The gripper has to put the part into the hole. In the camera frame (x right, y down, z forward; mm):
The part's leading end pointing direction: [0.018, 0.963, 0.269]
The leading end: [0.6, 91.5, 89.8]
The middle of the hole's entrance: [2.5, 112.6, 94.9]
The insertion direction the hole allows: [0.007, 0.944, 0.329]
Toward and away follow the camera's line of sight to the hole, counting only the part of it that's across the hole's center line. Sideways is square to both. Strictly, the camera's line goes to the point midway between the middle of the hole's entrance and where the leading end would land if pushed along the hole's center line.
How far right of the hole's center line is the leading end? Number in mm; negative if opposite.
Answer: -2
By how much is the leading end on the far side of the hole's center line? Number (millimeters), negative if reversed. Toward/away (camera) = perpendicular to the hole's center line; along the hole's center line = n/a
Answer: 2
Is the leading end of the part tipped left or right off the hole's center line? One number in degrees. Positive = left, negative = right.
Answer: -0.6
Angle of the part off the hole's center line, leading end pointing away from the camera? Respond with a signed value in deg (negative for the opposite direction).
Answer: -3.6
